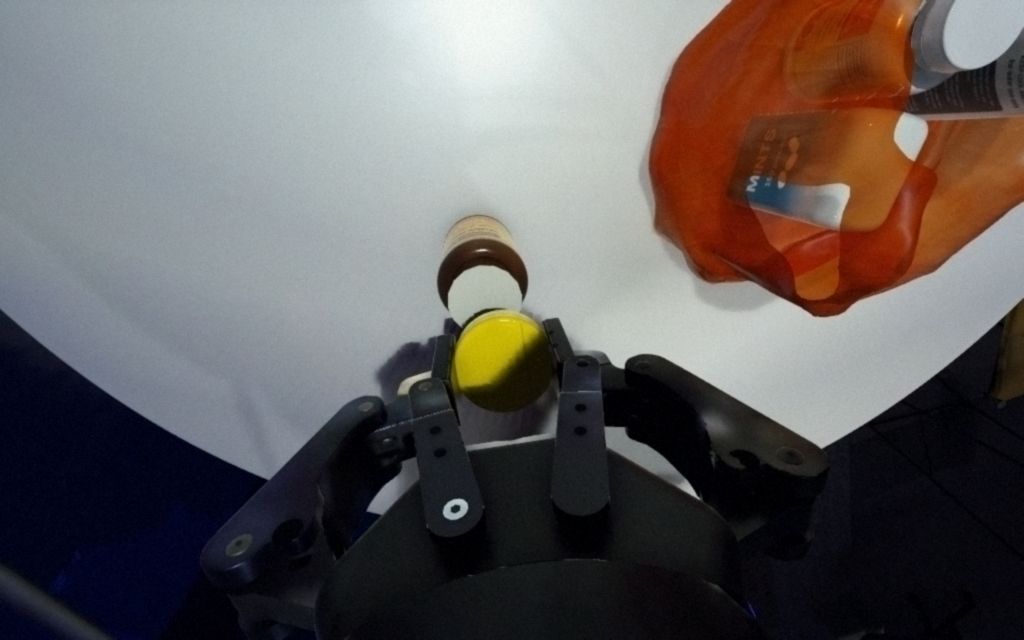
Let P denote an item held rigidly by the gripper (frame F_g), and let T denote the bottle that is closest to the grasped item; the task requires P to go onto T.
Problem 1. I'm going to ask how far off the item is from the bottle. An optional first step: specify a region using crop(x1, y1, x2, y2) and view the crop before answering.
crop(400, 220, 640, 460)
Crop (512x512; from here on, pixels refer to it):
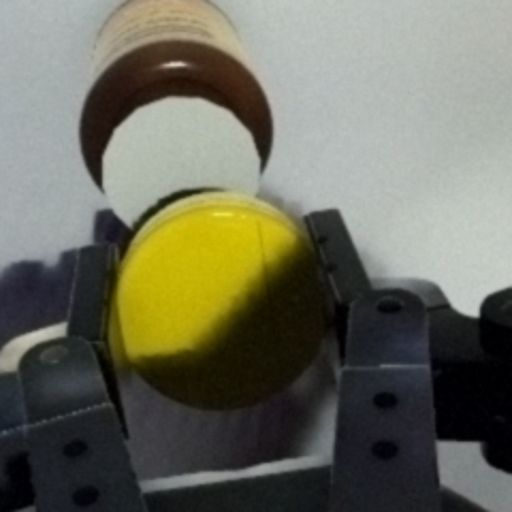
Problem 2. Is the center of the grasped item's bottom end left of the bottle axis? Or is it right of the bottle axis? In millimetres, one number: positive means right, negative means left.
4.7
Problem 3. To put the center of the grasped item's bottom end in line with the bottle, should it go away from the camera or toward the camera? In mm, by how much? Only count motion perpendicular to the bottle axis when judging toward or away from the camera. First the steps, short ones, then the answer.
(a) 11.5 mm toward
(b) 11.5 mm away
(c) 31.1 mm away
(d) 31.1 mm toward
Leading end at (219, 289), bottle at (181, 173)
Gap along the axis ≈ 36.5 mm
Pushed straight on, it lands at (207, 216)
Its miss has a component of 45.5 px away from the camera
Scale that way ≈ 3.95 px/mm
Offset = 45.5 / 3.95 = 11.5 mm
So: a
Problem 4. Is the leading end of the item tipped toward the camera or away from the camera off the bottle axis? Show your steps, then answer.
If it were straight, the item would be seen about 29° from end-on
It's seen about 17° from end-on
Its rear end leans 29 - 17 = 12° toward the camera, so its leading end points away from the camera
So: away
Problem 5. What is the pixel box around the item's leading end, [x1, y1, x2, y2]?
[119, 191, 318, 382]
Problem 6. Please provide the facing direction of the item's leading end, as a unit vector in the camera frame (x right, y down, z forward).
[-0.05, -0.21, 0.98]
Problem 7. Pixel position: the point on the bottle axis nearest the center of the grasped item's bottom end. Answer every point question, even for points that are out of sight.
(188, 241)
